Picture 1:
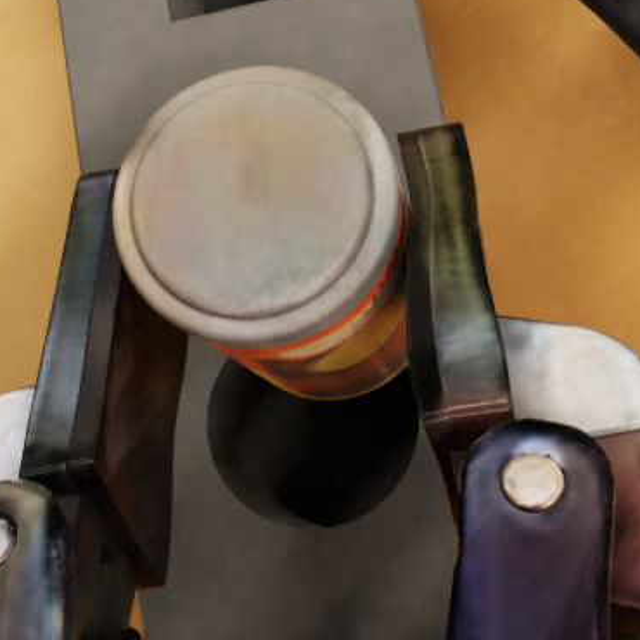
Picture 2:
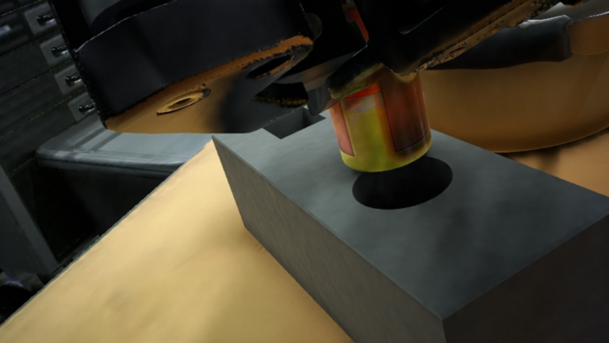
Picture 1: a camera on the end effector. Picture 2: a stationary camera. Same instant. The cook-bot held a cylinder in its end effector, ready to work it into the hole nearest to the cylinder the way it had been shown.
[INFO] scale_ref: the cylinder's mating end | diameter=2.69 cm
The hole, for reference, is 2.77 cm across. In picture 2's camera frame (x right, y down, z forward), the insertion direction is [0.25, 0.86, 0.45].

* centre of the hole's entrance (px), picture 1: (312, 417)
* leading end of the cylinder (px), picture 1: (332, 297)
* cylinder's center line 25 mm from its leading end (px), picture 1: (298, 255)
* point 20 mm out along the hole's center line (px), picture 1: (284, 403)
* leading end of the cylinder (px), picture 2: (387, 150)
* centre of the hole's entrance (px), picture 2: (401, 181)
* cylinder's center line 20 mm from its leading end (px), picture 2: (372, 87)
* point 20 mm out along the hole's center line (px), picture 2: (387, 115)
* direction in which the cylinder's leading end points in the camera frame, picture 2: [0.27, 0.86, 0.44]
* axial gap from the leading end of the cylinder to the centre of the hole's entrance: 3 mm
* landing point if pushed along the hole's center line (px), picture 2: (388, 157)
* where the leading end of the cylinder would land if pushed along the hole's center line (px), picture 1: (334, 300)
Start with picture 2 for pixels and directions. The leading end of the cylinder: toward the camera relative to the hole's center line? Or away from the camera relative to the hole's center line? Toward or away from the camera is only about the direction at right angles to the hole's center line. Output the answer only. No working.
away
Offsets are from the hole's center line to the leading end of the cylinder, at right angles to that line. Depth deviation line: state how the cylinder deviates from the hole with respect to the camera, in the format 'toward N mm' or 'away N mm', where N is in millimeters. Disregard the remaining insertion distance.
away 15 mm
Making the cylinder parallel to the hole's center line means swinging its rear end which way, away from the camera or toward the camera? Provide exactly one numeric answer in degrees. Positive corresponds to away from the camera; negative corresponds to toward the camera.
-1
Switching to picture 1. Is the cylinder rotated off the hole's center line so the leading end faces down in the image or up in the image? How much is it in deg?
down, 1°
